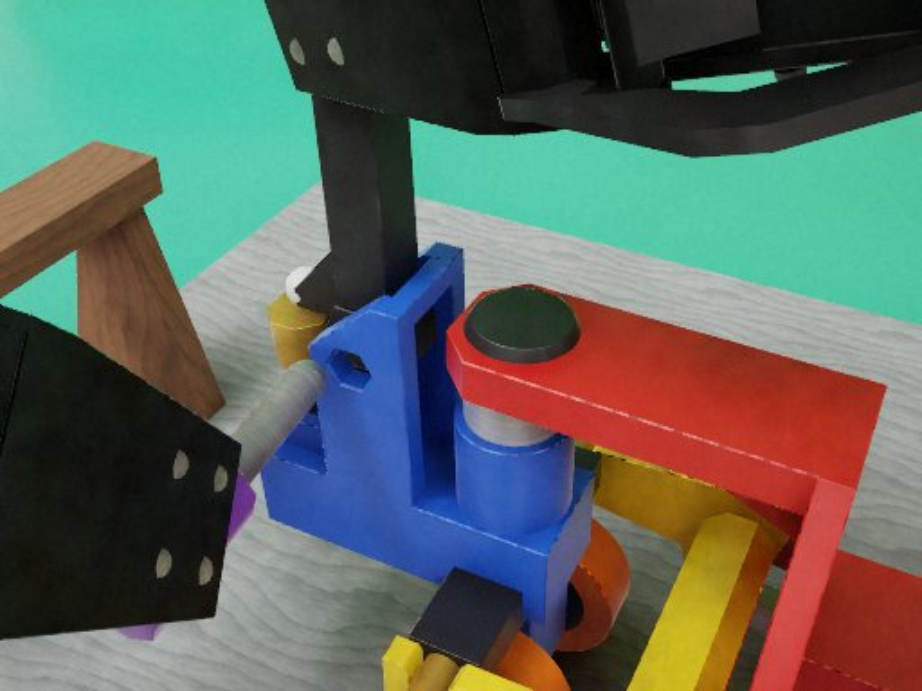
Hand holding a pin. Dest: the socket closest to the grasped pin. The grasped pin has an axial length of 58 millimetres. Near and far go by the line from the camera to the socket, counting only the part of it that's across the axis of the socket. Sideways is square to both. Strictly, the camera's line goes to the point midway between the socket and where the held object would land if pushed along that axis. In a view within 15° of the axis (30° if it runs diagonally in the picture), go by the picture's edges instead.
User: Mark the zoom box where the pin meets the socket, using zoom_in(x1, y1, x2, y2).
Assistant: zoom_in(160, 310, 400, 550)
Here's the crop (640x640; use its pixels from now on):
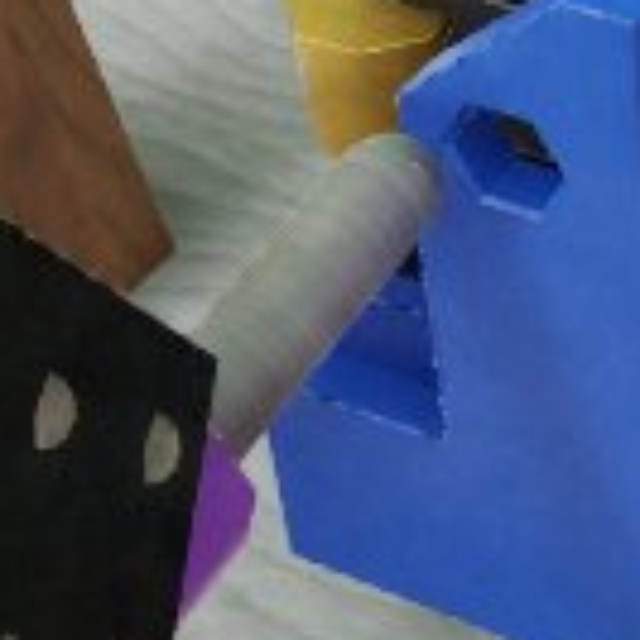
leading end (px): (408, 164)
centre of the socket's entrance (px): (504, 162)
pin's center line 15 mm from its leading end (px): (293, 302)
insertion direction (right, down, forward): [0.46, -0.55, 0.69]
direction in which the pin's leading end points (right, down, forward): [0.43, -0.61, 0.66]
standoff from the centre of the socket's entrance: 3.5 mm
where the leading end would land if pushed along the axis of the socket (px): (436, 136)

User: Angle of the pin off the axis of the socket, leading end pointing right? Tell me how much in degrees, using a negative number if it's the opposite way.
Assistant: -4

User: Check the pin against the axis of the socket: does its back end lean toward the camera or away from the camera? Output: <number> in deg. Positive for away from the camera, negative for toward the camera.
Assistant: +2
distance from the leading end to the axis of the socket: 5.8 mm
